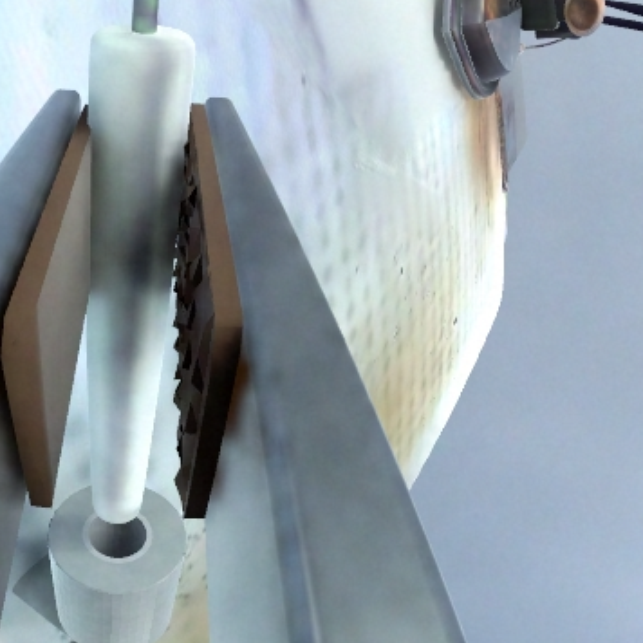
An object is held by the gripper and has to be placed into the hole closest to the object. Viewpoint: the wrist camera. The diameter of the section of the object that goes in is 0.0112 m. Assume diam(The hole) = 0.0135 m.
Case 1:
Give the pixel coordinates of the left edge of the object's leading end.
(92, 505)
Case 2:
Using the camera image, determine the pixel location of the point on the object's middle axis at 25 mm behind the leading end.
(120, 434)
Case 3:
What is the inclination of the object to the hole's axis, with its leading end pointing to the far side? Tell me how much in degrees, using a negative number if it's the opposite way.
1
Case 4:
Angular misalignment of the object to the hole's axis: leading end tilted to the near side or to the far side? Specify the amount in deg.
1° to the far side
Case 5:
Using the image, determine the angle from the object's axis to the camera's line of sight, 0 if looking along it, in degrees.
32
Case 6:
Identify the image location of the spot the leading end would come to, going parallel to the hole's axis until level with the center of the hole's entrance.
(115, 542)
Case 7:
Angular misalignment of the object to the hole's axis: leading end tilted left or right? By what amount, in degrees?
0°
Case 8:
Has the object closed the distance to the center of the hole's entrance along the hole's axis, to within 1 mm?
No
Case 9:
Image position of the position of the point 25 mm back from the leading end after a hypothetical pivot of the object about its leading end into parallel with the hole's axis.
(119, 432)
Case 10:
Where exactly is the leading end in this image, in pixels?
(116, 507)
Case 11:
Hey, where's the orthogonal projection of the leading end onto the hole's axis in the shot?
(119, 498)
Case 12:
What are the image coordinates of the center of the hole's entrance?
(117, 533)
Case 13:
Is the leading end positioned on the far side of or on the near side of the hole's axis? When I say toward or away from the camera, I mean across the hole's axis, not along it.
Near side
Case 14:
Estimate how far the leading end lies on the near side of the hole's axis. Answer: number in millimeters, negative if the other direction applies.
2
